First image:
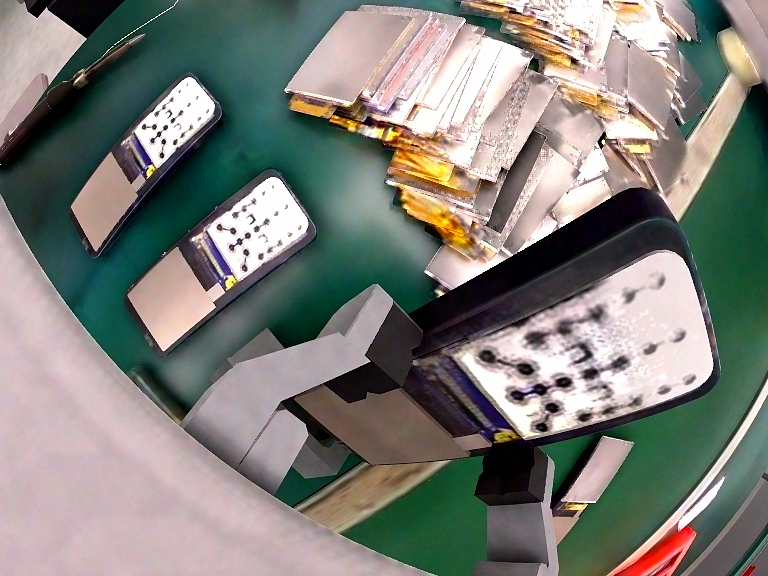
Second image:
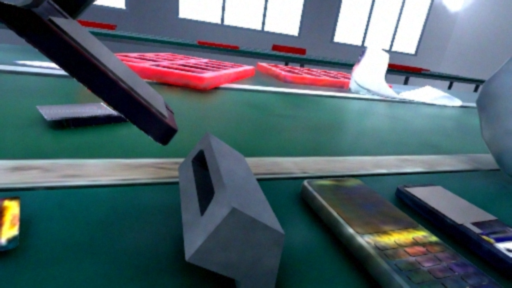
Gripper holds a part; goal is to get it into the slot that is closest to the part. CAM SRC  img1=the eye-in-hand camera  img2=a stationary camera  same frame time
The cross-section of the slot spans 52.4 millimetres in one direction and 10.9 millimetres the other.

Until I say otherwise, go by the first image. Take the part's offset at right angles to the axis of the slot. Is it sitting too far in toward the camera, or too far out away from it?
Too far in toward the camera
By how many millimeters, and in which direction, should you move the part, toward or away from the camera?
6.6 mm away from the camera
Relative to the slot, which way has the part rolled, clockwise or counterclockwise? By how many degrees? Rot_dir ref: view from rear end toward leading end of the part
Counterclockwise, 5 deg
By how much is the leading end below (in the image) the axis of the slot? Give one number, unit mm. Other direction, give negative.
12.6
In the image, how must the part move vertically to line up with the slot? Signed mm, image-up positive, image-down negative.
+12.6 mm
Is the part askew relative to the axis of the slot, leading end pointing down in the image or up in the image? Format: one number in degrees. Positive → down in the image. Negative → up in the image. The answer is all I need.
-4
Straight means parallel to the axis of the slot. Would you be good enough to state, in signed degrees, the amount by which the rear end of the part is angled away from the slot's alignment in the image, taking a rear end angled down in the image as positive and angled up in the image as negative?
+4°
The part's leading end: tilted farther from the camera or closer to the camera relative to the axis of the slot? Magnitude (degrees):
Farther, 7 deg
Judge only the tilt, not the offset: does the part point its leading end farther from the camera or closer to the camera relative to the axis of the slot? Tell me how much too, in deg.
Farther, 7 deg
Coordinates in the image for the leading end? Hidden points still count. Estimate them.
(328, 424)
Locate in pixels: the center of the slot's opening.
(297, 406)
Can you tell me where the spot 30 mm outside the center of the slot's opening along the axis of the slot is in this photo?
(333, 390)
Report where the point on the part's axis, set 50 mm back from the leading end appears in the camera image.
(414, 405)
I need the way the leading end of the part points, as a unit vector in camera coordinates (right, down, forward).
[-0.63, 0.42, 0.66]
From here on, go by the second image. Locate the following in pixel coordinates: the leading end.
(170, 125)
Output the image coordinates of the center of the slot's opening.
(201, 176)
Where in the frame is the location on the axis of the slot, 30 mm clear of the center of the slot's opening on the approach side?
(148, 146)
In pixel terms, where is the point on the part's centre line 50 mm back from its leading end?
(71, 43)
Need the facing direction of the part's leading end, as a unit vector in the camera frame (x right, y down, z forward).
[0.62, 0.61, 0.49]
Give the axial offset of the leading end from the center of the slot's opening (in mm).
26.4 mm
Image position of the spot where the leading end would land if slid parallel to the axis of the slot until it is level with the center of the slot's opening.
(213, 152)
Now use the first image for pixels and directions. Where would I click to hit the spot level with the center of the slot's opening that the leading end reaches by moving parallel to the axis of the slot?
(296, 434)
